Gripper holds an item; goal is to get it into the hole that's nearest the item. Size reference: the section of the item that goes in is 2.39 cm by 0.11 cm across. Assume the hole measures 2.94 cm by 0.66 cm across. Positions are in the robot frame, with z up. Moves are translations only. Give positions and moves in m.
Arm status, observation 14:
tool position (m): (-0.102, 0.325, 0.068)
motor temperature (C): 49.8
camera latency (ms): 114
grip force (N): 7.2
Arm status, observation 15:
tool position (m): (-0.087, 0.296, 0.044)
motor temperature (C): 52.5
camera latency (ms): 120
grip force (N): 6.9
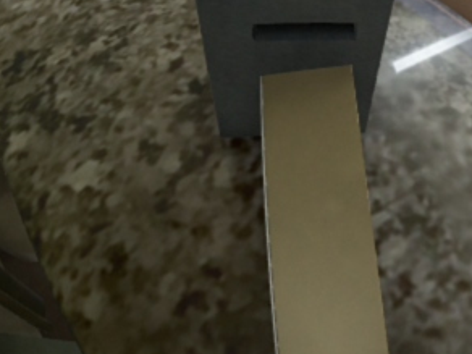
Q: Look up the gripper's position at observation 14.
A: (-0.102, 0.325, 0.068)
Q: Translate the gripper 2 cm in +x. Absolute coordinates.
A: (-0.067, 0.296, 0.044)
